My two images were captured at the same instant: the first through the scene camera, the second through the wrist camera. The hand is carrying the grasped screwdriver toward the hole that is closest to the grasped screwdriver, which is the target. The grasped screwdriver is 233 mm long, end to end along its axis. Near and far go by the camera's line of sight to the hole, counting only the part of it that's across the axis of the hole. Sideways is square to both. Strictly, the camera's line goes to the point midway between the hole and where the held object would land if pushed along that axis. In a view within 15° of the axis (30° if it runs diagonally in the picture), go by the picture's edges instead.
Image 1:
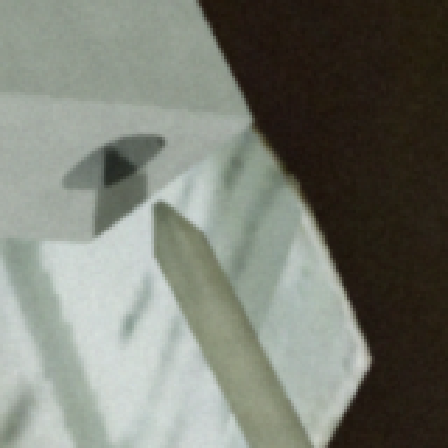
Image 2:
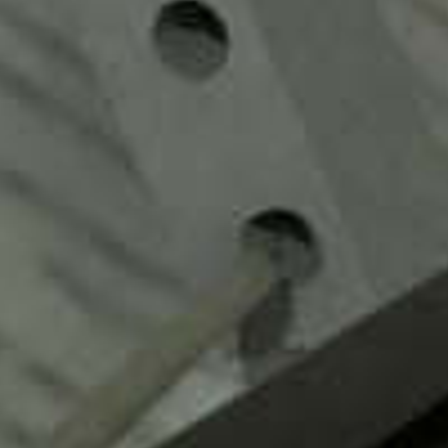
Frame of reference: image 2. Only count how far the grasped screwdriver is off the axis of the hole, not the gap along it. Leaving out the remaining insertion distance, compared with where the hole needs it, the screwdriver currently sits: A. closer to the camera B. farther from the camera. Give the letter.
A

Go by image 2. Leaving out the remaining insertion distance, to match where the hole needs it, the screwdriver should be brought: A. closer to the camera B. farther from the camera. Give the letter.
B

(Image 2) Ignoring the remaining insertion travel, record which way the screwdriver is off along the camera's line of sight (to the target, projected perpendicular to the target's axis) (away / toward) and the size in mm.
Toward, 4 mm
